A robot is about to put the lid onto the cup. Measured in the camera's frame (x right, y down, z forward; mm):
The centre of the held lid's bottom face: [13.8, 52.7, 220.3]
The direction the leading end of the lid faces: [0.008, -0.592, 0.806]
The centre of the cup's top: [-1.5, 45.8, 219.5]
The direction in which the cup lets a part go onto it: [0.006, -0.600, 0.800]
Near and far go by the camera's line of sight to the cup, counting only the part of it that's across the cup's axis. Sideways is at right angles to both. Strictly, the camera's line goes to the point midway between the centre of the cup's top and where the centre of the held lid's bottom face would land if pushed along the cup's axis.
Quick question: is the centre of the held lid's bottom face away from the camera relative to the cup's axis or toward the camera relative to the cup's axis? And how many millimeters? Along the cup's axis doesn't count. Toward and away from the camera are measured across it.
away, 6.5 mm

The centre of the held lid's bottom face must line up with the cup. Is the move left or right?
left

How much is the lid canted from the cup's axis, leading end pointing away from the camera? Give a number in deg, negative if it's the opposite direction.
+1
